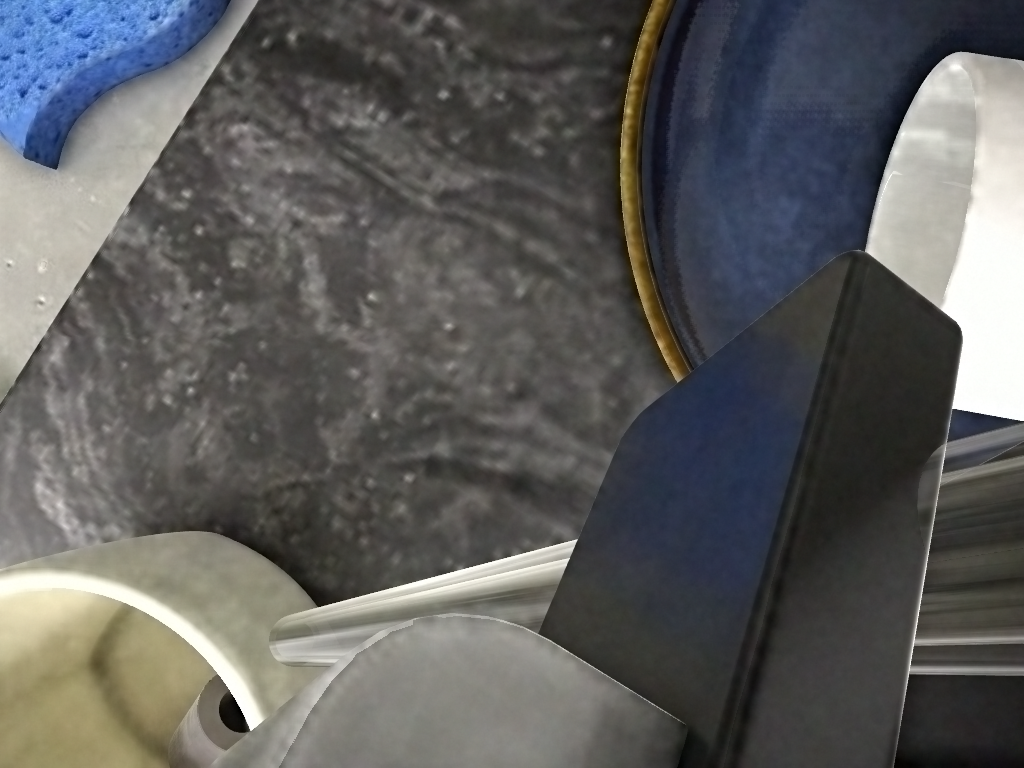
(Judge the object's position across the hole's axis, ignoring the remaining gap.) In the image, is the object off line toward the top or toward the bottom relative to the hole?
Toward the bottom
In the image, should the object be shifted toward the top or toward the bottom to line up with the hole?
Toward the top
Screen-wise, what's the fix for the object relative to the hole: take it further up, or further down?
Take it further up on the screen.
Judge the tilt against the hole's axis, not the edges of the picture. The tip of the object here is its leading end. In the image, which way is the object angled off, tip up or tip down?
Tip up
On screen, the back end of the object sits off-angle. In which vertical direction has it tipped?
Down
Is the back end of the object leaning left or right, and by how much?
Left, 3°
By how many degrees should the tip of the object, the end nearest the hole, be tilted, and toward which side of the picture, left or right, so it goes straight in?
3° to the left
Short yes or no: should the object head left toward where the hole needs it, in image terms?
No
